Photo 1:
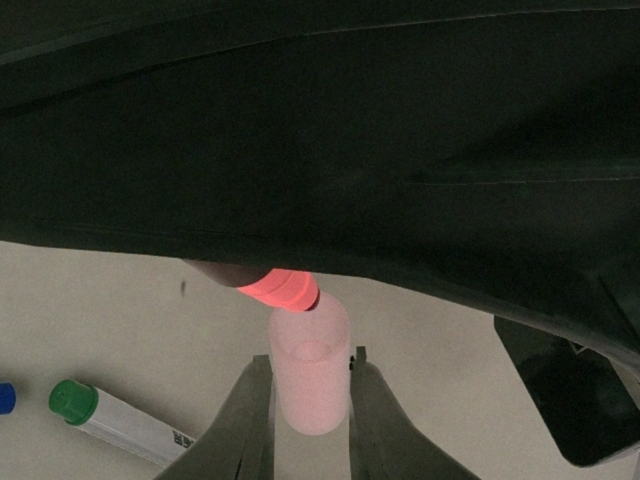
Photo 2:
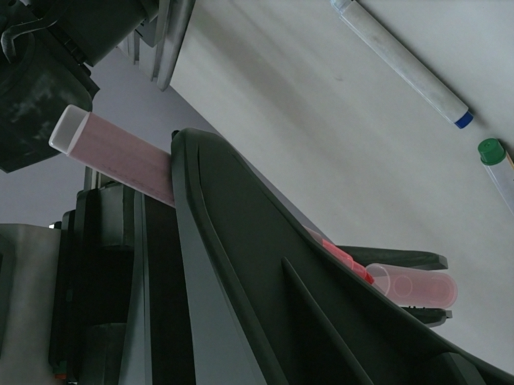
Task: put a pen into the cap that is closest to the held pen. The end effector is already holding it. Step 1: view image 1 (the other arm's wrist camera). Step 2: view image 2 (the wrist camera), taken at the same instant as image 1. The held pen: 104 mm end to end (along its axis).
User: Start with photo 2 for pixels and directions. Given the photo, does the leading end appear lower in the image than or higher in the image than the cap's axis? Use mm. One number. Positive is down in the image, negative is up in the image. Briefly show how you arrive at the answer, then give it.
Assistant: Leading end at (372, 283), cap at (374, 282)
Gap along the axis ≈ 3.8 mm
Pushed straight in, it lands at (380, 284)
Its miss has a component of 0.8 px down in the image
Scale that way ≈ 3.11 px/mm
Offset = 0.8 / 3.11 = 0.3 mm
Answer: 0.3

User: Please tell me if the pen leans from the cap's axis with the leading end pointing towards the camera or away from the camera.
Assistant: Towards

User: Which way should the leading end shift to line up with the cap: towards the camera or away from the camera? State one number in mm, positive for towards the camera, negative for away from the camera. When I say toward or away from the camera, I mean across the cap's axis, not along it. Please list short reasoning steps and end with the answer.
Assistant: Photo 2: leading end at (372, 283), cap at (374, 282)
Photo 1: leading end at (313, 303), cap at (309, 326)
Let g be the gap along the axis, d the offset away from photo 2's camera, and s the offset downward in photo 2
s ≈ 0.3 mm
In photo 2 it looks 0.5 mm out along the axis: 0.6 g + 0.8 d = 0.5
In photo 1 it looks 3.3 mm out along the axis: 0.38 g - 0.89 d - 0.24 s = 3.3
Solving: g = 3.8 mm, d = -2.2 mm
Answer: -2.2

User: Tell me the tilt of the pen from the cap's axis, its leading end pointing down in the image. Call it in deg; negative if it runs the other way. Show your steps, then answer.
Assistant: Leading end at (372, 283)
50 mm back along its center line: (246, 219)
If it were straight, that would be at (253, 268)
The difference has a component of 48.7 px up in the image
At about 3.74 px/mm, that's 48.7 / 3.74 = 13.0 mm
Its back end leans asin(13.0 / 50) = 15° that way, so its leading end points down in the image
Answer: 15

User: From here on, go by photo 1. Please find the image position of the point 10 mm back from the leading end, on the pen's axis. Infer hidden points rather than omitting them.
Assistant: (290, 284)

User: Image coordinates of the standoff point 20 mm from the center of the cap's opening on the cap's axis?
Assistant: (305, 267)

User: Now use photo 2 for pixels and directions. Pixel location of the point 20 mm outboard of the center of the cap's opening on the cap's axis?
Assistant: (333, 277)

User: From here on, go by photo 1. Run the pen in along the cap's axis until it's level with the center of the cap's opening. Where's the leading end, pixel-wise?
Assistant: (313, 313)
